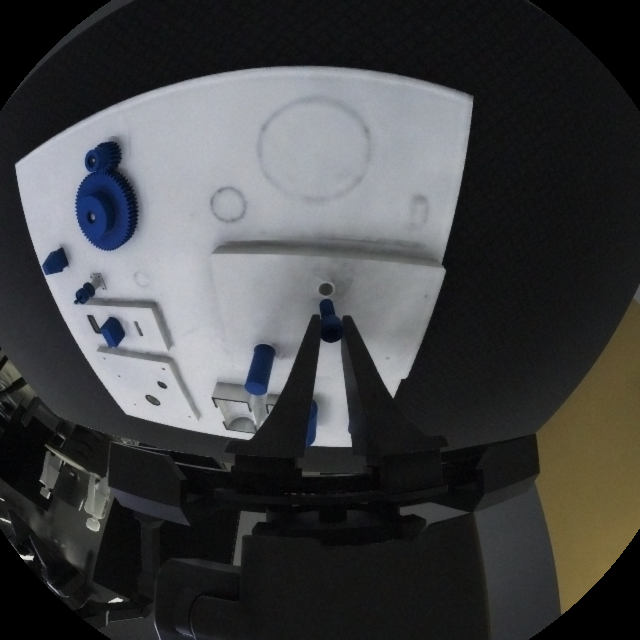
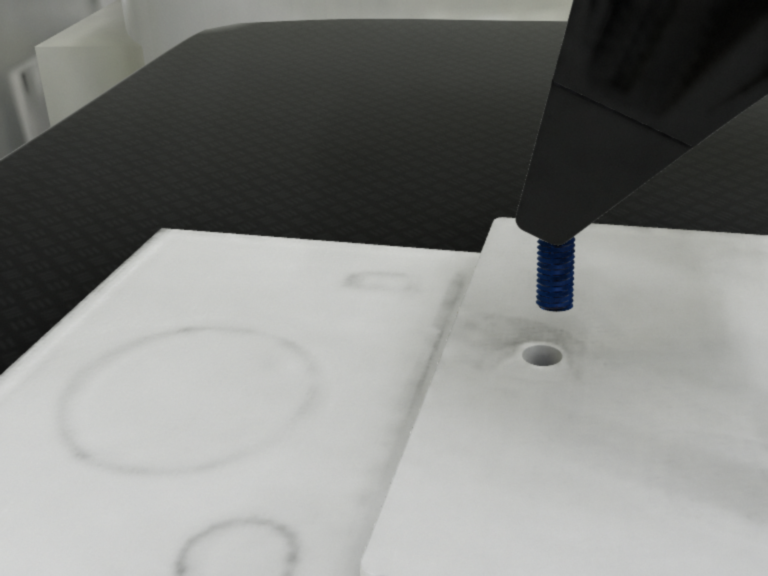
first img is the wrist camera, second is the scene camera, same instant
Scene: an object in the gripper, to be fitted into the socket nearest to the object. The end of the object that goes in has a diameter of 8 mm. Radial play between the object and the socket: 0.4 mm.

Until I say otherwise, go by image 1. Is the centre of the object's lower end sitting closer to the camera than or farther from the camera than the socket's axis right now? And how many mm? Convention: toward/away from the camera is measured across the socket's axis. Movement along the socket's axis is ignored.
Farther, 2 mm
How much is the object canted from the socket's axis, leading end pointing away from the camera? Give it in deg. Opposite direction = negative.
1
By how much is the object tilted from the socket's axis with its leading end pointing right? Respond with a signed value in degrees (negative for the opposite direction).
-7
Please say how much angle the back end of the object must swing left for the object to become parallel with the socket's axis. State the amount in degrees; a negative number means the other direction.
7
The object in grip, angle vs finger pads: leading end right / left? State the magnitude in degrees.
Left, 3°
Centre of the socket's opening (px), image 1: [326, 289]
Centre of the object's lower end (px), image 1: [326, 304]
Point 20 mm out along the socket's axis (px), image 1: [325, 307]
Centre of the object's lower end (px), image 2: [554, 305]
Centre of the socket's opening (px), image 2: [542, 354]
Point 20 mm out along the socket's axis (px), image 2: [545, 276]
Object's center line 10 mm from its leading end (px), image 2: [555, 262]
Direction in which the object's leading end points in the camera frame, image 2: [0.04, 0.94, 0.35]
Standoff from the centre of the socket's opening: 13 mm
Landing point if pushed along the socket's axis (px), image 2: [551, 355]
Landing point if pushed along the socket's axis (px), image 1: [326, 292]
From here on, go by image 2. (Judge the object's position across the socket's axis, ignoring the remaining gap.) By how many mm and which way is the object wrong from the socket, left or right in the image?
2 mm right
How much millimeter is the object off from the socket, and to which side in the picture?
2 mm to the right
